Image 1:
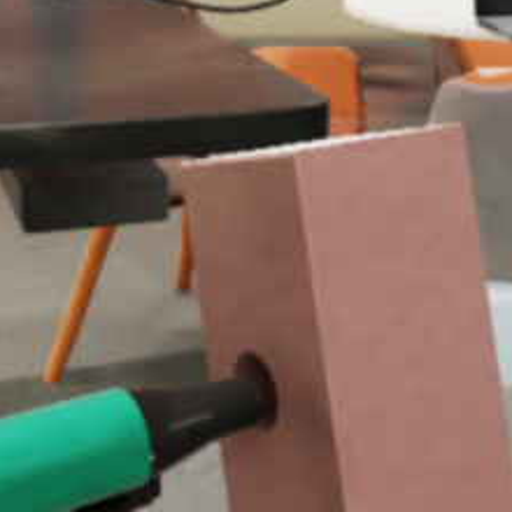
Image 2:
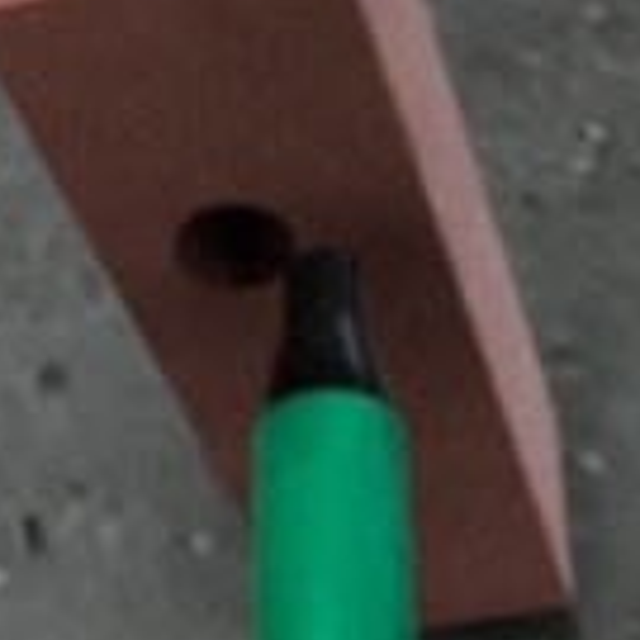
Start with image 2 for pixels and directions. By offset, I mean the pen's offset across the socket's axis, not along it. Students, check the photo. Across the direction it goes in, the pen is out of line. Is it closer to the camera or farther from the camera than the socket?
Closer

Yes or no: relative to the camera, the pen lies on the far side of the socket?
No

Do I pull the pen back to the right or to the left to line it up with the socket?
left
